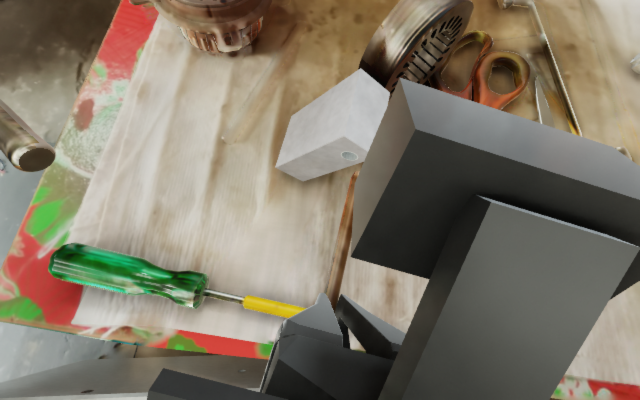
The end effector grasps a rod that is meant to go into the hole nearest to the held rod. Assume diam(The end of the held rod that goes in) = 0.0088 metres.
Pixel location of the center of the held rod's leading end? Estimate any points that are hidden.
[358, 173]
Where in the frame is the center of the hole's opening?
[349, 156]
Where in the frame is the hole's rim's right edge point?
[357, 157]
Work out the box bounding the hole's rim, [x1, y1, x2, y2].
[341, 151, 357, 160]
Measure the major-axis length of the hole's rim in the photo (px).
16 px
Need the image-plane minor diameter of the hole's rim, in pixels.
8 px
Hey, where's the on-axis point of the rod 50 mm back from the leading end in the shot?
[341, 247]
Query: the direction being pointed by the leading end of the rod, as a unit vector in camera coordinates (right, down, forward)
[0.24, -0.92, 0.32]
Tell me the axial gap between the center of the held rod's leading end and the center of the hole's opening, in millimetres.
9.9 mm
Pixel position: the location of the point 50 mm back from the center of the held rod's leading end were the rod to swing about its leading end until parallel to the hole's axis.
[342, 247]
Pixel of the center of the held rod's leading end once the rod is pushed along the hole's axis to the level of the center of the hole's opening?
[361, 160]
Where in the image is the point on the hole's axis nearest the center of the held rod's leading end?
[346, 169]
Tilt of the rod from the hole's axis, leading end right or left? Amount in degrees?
0°
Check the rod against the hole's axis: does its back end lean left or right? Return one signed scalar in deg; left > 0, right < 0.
0
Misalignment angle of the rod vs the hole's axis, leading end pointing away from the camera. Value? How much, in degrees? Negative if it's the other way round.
0
